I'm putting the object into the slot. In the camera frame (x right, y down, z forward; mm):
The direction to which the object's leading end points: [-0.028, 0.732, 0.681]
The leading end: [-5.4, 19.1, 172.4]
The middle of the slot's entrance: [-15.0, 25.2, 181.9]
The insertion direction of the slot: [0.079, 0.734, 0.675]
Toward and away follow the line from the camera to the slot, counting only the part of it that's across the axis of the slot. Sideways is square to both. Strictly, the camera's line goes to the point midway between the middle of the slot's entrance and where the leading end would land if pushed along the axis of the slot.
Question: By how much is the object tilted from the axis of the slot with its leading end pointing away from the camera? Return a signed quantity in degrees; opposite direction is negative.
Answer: 1
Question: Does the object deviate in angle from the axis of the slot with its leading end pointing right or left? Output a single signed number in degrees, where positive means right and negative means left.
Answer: -6
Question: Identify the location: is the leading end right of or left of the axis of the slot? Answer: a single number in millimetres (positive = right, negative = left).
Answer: 9.8
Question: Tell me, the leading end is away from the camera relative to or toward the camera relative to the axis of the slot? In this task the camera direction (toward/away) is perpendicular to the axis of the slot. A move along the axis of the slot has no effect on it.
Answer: Toward
